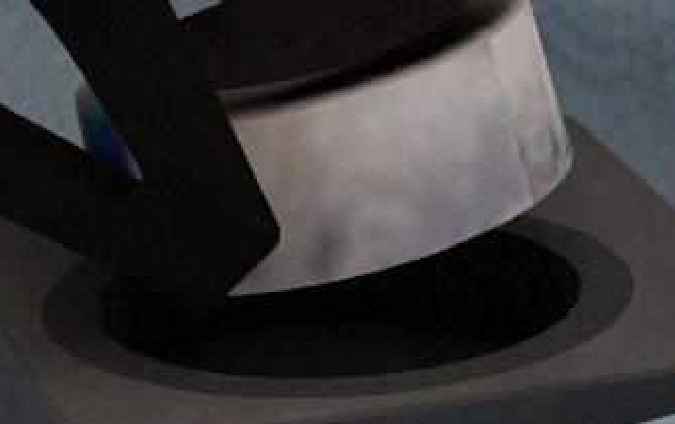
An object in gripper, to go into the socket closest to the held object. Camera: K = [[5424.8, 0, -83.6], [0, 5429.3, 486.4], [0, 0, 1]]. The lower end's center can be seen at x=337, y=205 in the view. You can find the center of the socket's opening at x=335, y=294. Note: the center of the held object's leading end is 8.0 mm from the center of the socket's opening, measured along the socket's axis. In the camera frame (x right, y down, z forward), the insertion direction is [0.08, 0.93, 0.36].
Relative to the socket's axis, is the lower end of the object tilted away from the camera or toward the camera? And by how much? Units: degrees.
toward, 0.9°
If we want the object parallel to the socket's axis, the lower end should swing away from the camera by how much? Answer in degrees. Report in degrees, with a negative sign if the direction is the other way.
0.9
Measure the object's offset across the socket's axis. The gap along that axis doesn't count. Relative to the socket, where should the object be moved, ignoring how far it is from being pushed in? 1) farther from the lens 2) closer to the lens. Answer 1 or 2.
2
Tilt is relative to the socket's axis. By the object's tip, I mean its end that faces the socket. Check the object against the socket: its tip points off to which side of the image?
Right
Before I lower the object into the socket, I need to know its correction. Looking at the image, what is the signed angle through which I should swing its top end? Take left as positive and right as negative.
-10.1°
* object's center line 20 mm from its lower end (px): x=298, y=44
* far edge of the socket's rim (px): x=331, y=217
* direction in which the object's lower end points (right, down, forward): [0.25, 0.91, 0.32]
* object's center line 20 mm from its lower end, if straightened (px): x=329, y=40
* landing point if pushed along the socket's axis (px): x=340, y=270
